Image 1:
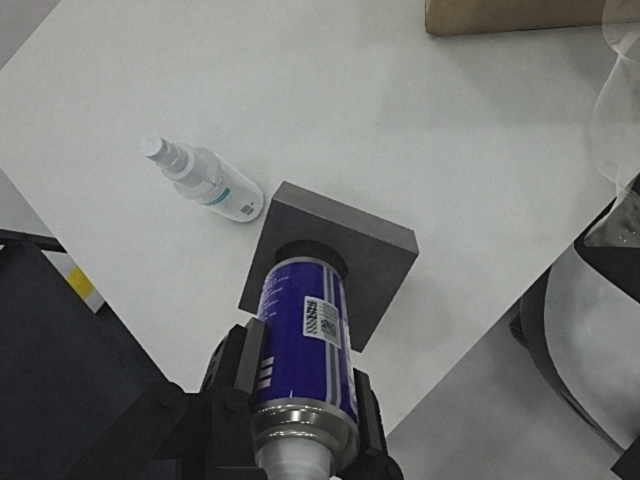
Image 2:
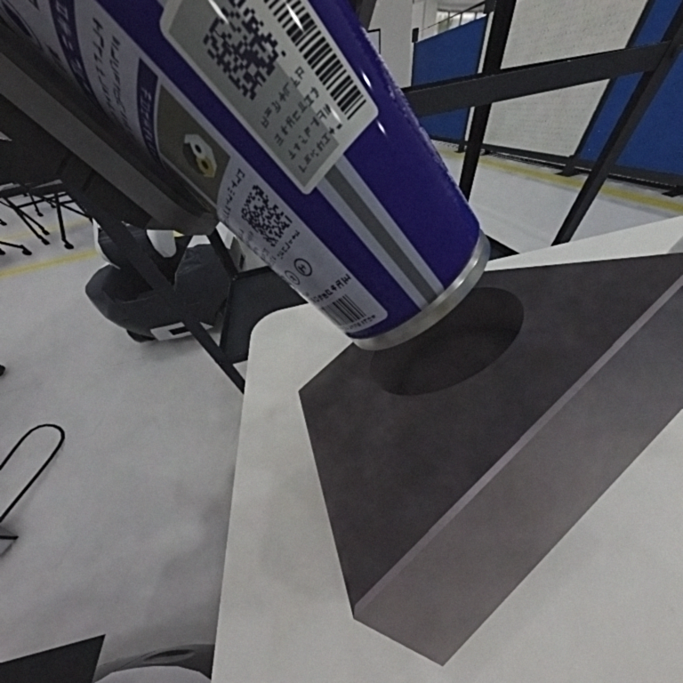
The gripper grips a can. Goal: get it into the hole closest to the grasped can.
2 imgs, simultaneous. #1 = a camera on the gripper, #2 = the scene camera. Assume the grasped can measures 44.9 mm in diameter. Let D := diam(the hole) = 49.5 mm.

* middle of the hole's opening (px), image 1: (308, 275)
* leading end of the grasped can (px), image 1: (303, 289)
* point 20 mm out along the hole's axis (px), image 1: (302, 295)
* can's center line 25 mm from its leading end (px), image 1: (302, 319)
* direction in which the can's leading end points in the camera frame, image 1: [-0.01, -0.48, 0.88]
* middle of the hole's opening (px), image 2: (432, 335)
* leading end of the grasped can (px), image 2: (409, 291)
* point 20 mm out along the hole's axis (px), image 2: (400, 287)
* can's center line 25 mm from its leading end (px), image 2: (352, 223)
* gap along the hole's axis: 18 mm
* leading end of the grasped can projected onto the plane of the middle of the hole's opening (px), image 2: (437, 335)
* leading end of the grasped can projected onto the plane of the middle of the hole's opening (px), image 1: (308, 272)
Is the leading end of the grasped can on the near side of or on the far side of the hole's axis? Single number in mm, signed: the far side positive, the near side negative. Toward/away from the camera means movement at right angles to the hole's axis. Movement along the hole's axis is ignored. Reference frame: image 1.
-2
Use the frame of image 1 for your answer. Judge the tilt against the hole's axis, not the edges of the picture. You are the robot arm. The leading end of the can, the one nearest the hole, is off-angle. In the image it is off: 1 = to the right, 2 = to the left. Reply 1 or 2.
2
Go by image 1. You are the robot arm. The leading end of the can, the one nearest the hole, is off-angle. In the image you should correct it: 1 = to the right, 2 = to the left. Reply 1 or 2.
1
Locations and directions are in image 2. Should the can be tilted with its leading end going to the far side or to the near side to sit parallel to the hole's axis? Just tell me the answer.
near side
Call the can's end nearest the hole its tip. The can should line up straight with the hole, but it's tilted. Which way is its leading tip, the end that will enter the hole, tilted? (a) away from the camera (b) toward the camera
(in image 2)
a
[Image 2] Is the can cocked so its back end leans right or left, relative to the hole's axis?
left
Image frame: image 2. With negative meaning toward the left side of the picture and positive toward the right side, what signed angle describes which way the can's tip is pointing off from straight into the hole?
+6.3°
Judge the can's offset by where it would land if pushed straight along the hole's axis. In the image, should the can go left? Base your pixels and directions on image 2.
Yes
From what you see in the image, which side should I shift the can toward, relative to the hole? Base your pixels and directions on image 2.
The left
